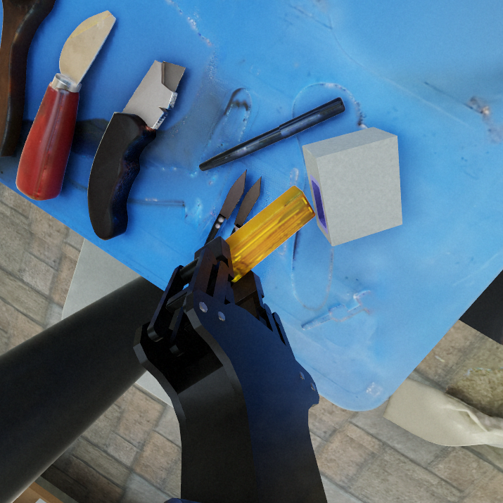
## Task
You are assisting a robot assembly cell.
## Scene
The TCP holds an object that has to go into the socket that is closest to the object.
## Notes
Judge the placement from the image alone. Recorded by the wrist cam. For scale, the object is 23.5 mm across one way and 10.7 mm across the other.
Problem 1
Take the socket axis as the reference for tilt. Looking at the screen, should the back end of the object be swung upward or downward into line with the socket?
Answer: upward
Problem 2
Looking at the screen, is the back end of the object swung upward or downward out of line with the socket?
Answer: downward
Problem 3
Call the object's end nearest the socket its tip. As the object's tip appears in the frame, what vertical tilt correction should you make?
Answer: Tip tilted down
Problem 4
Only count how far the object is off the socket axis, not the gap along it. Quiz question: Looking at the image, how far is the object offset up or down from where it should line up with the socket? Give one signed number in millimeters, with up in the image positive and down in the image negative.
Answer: +4.9 mm
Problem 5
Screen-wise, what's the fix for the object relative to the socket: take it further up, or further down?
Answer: Take it further down on the screen.
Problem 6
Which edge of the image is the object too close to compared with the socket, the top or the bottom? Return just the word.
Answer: top
